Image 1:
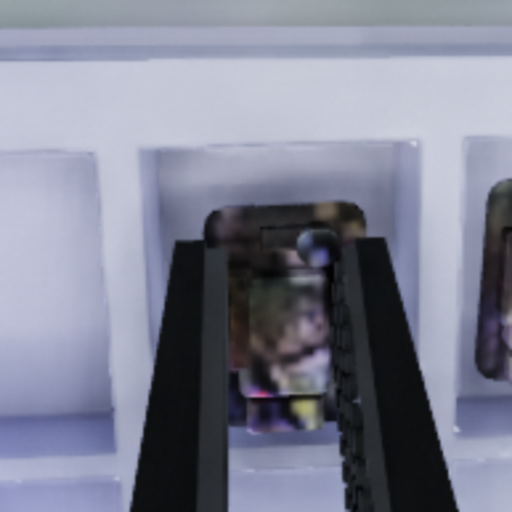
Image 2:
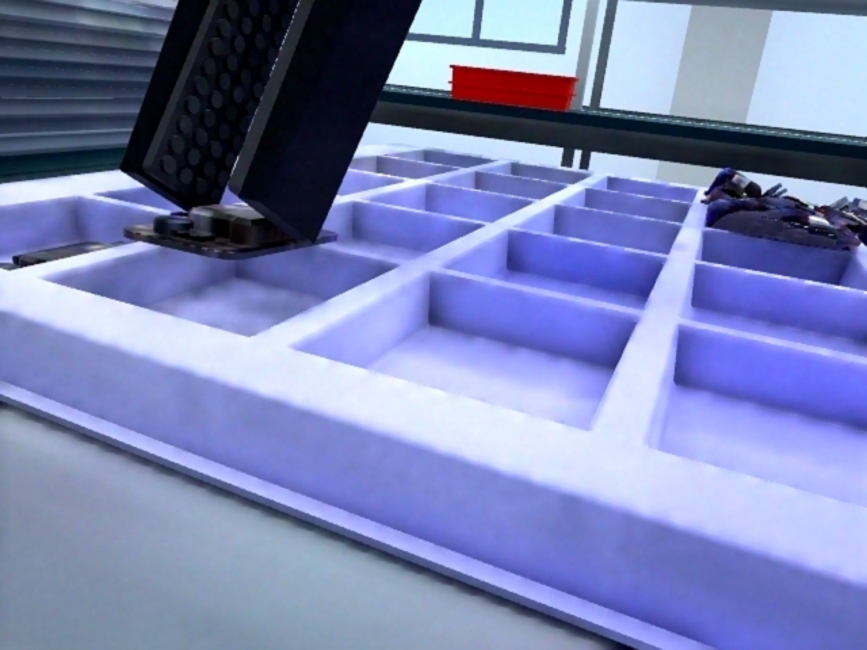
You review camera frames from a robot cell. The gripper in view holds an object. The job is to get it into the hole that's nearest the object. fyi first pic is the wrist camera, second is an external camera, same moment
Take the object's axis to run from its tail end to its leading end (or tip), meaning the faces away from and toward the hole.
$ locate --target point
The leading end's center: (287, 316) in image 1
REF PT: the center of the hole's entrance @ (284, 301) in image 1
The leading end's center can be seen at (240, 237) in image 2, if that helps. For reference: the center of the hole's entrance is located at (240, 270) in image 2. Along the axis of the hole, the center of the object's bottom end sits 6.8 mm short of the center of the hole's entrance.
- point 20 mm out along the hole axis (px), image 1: (293, 345)
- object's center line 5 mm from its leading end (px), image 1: (289, 329)
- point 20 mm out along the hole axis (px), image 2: (240, 172)
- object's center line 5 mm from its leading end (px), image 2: (241, 212)
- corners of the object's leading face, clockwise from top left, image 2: (112, 235), (247, 219), (344, 239), (231, 262)
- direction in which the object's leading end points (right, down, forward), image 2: [-0.13, 0.95, 0.28]
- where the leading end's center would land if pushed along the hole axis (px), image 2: (240, 269)
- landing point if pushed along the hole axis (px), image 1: (284, 302)

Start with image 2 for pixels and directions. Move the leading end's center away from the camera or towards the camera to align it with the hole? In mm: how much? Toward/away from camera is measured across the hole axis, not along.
towards, 0.2 mm

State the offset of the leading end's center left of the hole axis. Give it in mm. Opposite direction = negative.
-0.1

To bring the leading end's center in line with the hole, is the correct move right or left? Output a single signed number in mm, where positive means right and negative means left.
-0.1

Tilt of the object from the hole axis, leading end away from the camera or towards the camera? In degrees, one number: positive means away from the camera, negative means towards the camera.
-3

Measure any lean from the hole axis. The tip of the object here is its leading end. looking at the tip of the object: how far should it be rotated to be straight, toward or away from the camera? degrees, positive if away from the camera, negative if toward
+3°

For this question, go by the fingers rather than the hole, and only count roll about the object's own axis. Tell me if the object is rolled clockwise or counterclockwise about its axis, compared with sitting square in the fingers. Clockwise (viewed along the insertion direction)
counterclockwise

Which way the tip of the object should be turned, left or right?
It should be turned to the right.

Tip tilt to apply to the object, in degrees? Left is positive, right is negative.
-3°
